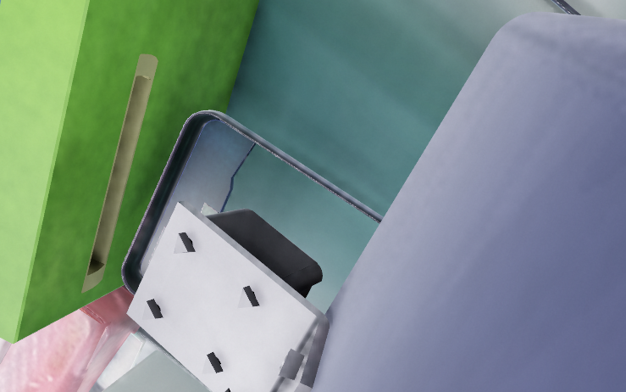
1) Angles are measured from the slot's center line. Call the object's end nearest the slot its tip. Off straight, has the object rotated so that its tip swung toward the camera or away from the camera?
Toward the camera

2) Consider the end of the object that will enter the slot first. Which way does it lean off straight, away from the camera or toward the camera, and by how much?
Toward the camera, 2°

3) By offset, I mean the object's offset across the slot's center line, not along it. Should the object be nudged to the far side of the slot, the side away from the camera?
Yes

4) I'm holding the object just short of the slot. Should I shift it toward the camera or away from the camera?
I should shift it away from the camera.

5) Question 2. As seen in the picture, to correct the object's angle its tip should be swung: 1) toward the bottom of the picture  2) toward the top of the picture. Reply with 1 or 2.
1

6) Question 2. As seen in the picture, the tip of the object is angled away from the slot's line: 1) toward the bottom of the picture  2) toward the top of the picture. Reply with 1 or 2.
2

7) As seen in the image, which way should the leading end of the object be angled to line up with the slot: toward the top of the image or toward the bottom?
bottom

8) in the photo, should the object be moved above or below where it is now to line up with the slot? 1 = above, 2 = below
2
